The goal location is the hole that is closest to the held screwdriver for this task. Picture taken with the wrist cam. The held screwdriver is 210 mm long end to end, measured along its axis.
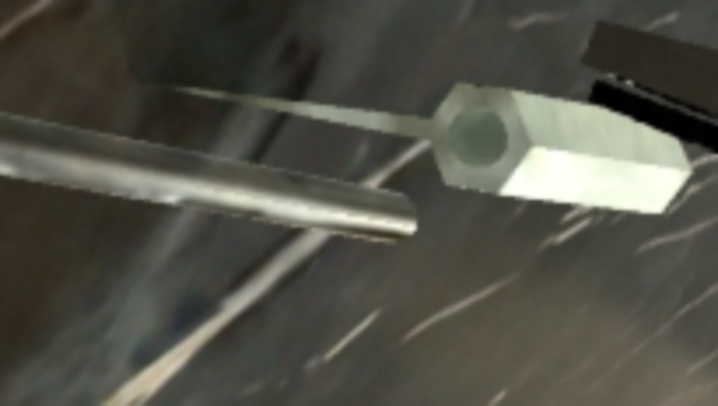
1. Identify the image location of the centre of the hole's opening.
x=477, y=137
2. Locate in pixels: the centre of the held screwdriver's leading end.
x=398, y=218
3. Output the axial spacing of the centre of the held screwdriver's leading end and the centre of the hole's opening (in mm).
11.3 mm
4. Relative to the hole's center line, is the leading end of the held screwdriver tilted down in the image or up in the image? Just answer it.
down
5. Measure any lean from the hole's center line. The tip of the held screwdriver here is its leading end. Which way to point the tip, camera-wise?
Away from the camera.
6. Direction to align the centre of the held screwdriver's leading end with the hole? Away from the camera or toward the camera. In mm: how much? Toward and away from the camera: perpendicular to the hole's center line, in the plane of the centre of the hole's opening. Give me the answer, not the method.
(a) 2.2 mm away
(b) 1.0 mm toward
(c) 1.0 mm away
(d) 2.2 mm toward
d
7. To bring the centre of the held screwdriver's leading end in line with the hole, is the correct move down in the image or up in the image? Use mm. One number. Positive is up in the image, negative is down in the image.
9.7
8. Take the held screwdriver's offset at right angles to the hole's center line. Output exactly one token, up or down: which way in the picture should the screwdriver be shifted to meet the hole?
up
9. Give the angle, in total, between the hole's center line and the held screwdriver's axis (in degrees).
4°
